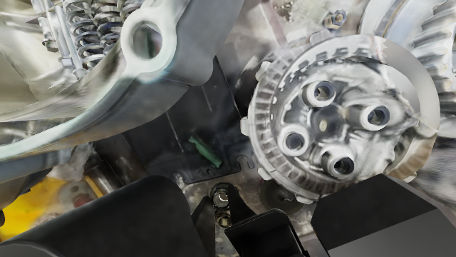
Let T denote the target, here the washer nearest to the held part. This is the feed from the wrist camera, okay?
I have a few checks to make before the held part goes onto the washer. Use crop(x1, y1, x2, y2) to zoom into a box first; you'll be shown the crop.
crop(170, 140, 270, 240)
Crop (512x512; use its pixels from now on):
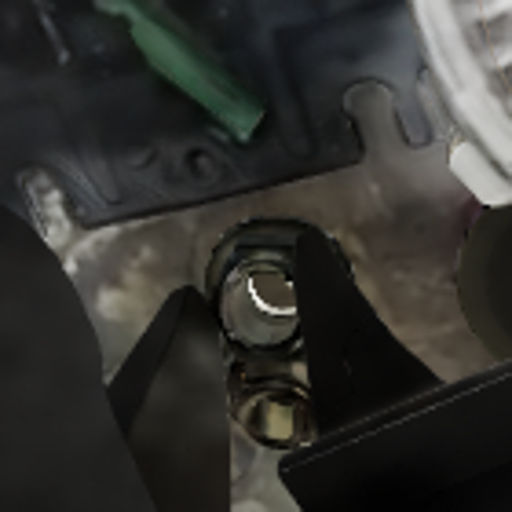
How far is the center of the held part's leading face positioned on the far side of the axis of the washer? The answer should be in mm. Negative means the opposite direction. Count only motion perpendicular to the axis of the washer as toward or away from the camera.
-3.4
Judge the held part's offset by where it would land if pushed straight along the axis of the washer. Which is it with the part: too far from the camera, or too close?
Too close to the camera, 3.4 mm.
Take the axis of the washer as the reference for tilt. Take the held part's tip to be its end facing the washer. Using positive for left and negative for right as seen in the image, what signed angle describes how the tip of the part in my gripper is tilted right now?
-6°
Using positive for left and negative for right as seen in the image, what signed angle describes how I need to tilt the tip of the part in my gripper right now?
6°
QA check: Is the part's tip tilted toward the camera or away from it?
The tip is tilted 15° away from the camera.
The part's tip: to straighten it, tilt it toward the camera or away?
Toward, by 15°.
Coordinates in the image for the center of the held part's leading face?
(275, 291)
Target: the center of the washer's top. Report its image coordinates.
(279, 289)
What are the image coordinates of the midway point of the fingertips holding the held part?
(250, 285)
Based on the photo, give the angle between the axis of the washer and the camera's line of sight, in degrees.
33 deg
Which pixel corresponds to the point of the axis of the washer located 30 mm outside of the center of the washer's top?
(251, 397)
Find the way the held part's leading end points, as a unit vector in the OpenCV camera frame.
[0.16, 0.09, 0.98]
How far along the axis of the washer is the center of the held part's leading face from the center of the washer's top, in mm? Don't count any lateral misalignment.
6.3 mm
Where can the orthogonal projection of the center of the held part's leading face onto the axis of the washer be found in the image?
(274, 308)
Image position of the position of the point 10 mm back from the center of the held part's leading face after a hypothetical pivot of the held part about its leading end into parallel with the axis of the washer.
(267, 324)
